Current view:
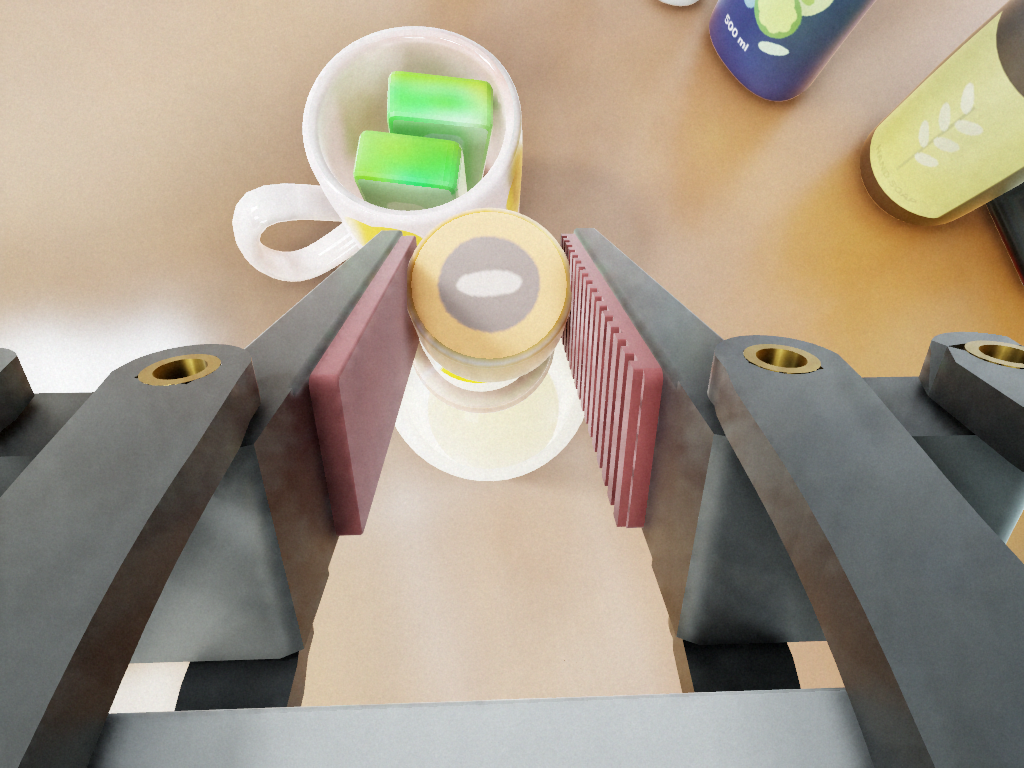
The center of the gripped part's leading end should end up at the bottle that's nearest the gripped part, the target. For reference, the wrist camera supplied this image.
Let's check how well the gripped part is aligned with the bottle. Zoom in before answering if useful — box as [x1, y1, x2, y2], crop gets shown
[340, 190, 600, 450]
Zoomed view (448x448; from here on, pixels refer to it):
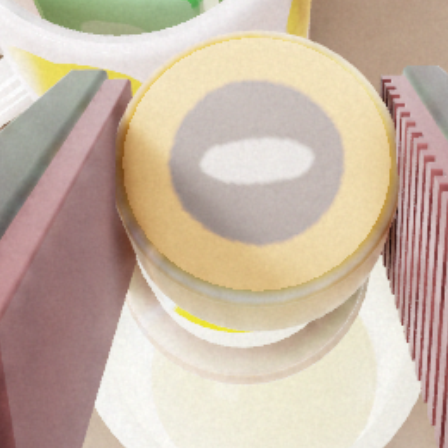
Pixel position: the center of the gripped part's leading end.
[258, 202]
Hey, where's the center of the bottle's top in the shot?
[243, 250]
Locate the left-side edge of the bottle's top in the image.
[117, 249]
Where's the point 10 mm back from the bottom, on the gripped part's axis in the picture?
[257, 172]
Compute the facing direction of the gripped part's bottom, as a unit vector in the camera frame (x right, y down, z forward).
[-0.03, 0.20, 0.98]
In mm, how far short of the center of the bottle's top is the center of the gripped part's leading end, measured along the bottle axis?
Unclear when looking along the axis: about 0 to 14 mm. A side view would help.
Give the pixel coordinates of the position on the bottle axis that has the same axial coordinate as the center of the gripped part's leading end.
[239, 228]
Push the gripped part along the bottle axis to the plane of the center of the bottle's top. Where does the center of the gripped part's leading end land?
[260, 226]
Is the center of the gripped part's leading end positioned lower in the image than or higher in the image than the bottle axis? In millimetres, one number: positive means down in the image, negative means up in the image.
-3.3
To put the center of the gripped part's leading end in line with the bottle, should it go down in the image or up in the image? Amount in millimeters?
3.3 mm down
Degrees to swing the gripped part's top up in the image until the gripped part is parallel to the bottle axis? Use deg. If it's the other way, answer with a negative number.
-2
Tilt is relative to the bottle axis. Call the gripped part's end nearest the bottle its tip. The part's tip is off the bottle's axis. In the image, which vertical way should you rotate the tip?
Up
